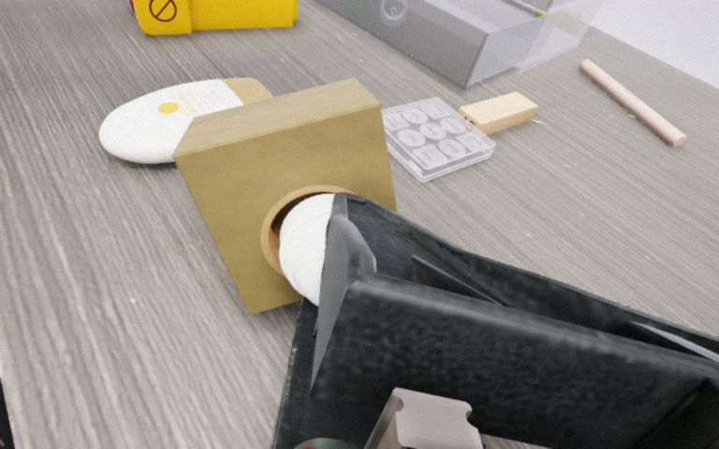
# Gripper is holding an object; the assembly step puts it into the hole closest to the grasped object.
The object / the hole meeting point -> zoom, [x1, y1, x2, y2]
[210, 120, 430, 340]
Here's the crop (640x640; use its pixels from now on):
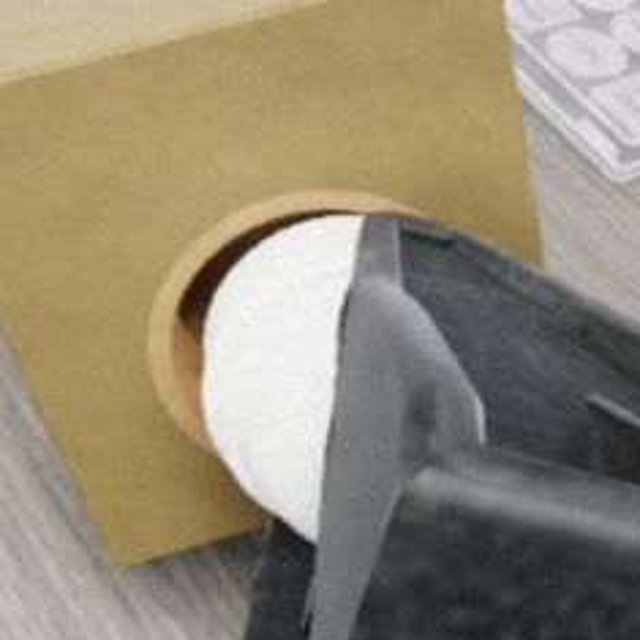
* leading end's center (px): (341, 336)
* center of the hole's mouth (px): (321, 343)
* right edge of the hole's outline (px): (464, 309)
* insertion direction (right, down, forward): [-0.20, -0.50, 0.84]
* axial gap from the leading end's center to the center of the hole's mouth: 0 mm
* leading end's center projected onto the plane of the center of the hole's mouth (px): (341, 335)

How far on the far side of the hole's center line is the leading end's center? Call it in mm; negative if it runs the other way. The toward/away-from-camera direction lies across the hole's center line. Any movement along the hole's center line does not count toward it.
-1

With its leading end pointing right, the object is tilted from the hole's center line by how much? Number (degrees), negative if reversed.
-1.3

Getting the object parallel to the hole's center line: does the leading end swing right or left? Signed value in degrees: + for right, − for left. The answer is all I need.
+1.3

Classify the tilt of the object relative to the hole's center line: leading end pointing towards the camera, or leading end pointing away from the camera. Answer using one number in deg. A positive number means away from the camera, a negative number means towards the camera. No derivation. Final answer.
+0.2
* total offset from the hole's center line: 3 mm
